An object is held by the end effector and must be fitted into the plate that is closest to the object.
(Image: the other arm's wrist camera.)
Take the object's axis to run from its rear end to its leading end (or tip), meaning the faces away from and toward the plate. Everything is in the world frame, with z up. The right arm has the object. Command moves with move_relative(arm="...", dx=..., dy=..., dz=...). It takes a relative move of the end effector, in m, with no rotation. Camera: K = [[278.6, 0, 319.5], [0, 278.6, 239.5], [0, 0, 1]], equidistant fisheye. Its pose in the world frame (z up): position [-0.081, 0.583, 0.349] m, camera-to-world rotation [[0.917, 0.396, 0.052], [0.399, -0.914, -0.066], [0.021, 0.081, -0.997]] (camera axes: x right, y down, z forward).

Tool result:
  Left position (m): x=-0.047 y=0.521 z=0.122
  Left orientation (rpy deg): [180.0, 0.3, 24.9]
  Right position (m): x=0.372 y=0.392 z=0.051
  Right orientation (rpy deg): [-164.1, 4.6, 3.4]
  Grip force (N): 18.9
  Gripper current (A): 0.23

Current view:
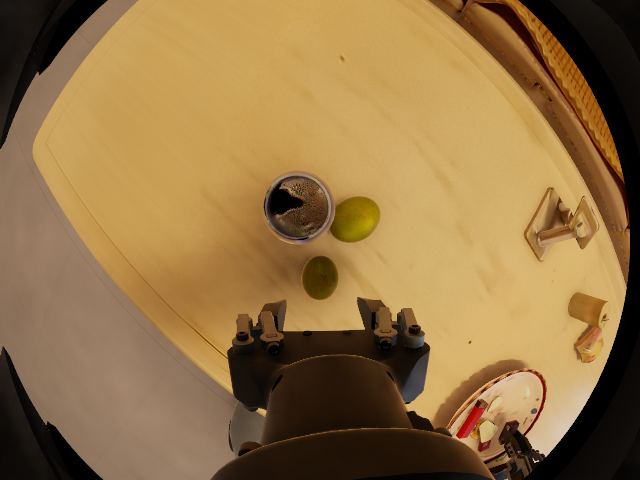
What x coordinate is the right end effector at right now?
0.372
